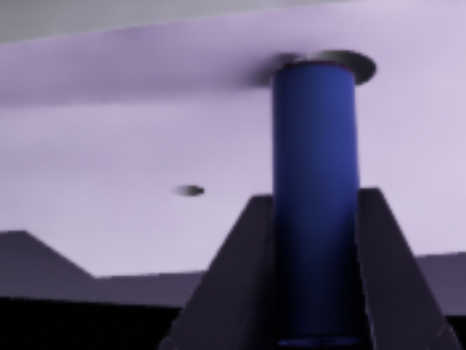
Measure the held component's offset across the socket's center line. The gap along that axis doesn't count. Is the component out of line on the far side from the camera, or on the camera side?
On the camera side, 2.6 mm.
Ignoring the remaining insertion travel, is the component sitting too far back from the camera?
No.
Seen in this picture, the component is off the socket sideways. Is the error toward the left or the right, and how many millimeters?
Toward the left, 3.7 mm
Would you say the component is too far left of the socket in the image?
Yes
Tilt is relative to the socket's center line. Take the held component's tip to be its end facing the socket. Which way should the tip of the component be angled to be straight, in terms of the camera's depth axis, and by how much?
Away from the camera, 4°
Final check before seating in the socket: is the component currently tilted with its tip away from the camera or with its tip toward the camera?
It is tilted with its tip 4° toward the camera.
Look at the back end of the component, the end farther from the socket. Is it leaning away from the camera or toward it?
Away
